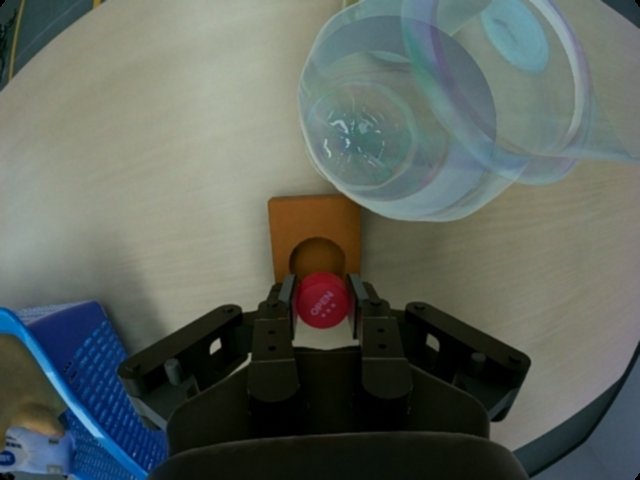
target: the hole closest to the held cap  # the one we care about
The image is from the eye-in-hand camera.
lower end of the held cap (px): (322, 295)
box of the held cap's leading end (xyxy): [297, 271, 347, 317]
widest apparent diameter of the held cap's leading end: 50 px
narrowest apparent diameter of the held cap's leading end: 45 px
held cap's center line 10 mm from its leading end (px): (322, 303)
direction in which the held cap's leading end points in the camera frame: [-0.01, -0.23, 0.97]
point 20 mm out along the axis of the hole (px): (318, 278)
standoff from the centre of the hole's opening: 14.5 mm
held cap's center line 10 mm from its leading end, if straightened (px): (322, 303)
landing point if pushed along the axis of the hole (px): (321, 284)

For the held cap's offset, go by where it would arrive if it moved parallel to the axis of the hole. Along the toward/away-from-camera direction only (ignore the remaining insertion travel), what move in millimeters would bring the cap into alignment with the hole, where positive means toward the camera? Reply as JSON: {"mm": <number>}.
{"mm": 13.3}

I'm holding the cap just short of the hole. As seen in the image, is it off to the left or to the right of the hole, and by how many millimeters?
To the right, 1.7 mm
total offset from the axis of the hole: 13.4 mm
